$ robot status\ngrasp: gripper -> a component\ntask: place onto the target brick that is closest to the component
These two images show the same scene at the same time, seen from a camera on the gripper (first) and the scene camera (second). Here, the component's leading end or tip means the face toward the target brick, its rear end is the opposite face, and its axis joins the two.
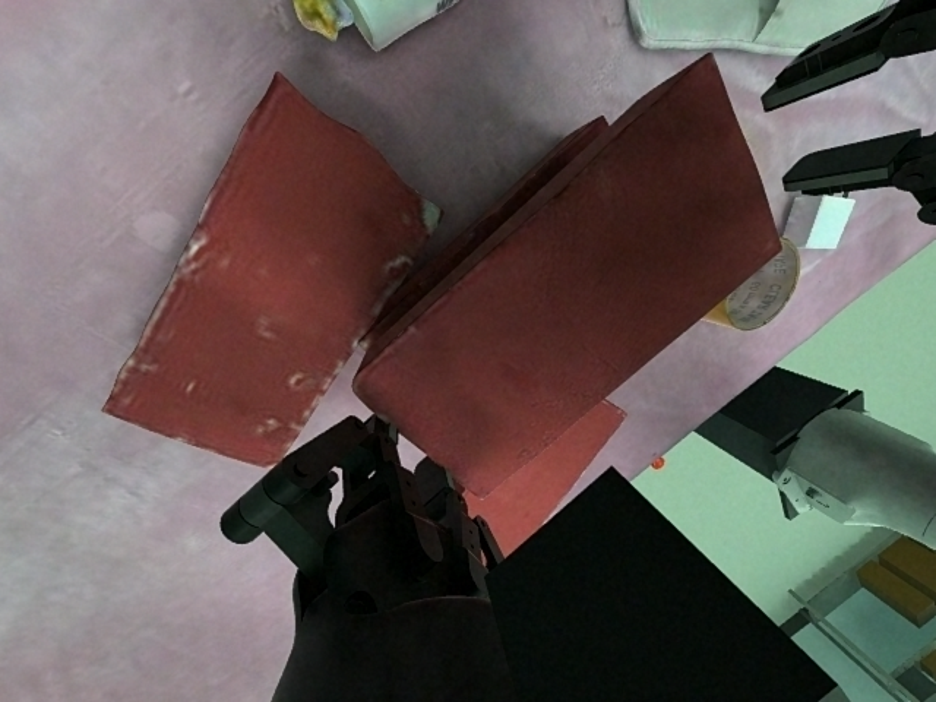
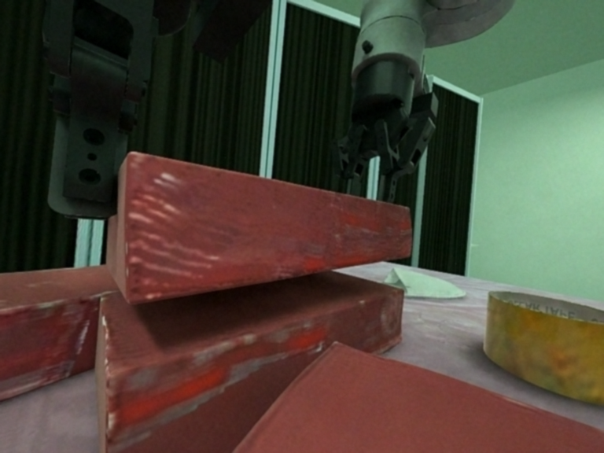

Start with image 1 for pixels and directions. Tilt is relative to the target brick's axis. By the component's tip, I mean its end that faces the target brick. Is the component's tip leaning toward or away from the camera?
It's leaning away from the camera.

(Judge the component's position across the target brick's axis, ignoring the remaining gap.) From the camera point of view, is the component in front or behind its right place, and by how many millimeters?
Behind, 5.7 mm

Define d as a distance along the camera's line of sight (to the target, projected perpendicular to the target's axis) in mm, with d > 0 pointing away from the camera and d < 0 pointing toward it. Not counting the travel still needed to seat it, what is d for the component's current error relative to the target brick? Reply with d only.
5.7
